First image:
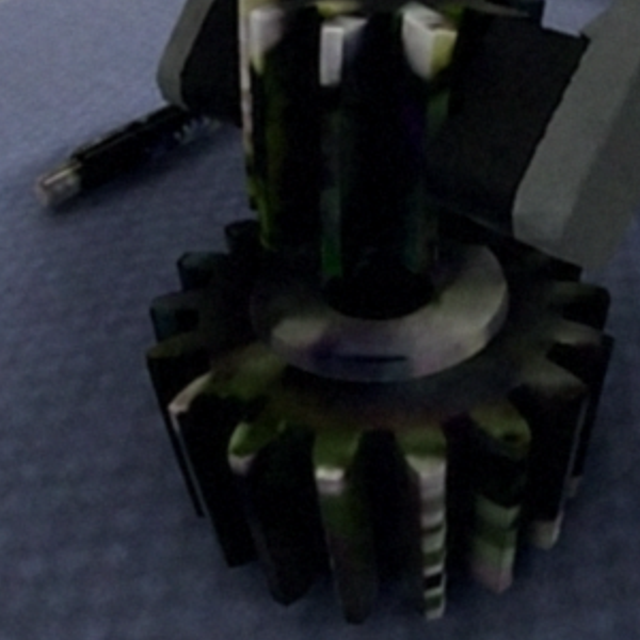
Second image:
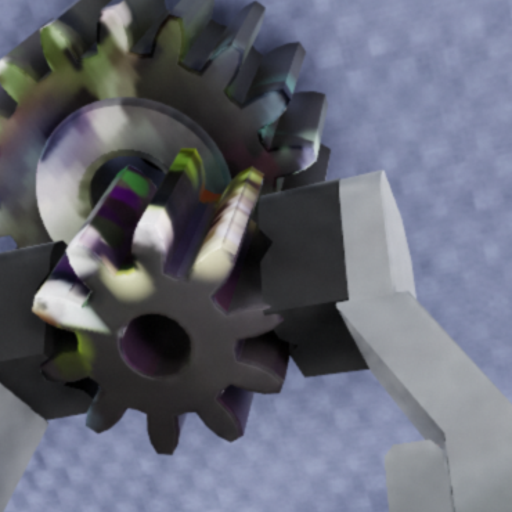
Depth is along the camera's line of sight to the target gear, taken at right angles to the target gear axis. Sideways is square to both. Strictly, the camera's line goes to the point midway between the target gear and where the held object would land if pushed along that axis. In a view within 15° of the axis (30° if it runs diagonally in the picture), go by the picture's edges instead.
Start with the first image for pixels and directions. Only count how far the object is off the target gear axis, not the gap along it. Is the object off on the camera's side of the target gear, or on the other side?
the other side
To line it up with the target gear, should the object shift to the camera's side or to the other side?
the camera's side
